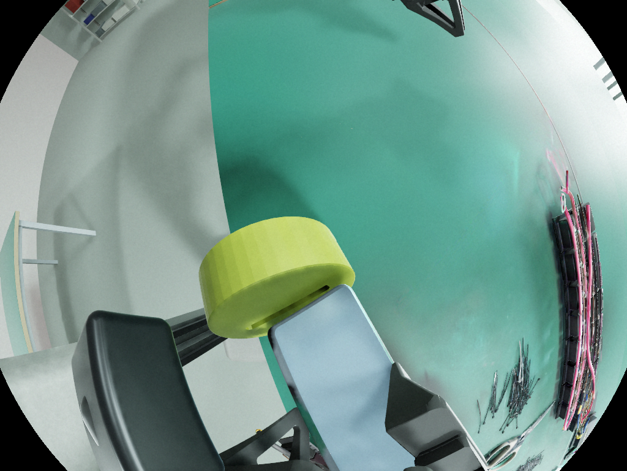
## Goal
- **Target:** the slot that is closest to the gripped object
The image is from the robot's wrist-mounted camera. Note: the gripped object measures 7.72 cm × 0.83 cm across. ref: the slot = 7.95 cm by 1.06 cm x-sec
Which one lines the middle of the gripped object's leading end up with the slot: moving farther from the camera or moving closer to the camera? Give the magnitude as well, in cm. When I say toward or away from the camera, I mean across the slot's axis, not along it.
Can't tell exactly from this view: probably between 1.0 cm farther and 2.0 cm farther. I'd look again from closer, or from another side.
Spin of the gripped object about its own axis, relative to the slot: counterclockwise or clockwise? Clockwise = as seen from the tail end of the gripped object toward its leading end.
Counterclockwise
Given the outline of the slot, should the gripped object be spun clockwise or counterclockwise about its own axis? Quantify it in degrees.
Clockwise, 8 degrees
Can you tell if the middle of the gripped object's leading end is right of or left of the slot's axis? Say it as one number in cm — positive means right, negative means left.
1.4
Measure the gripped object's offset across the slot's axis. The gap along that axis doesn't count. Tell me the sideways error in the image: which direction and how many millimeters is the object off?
Right, 14 mm
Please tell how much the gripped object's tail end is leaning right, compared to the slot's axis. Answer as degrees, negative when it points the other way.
1
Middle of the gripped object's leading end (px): [303, 307]
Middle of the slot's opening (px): [285, 310]
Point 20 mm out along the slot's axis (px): [294, 332]
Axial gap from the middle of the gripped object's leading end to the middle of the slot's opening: 0.8 cm
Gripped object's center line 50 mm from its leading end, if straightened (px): [331, 369]
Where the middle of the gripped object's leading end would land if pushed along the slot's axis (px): [299, 299]
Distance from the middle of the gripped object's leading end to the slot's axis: 1.8 cm
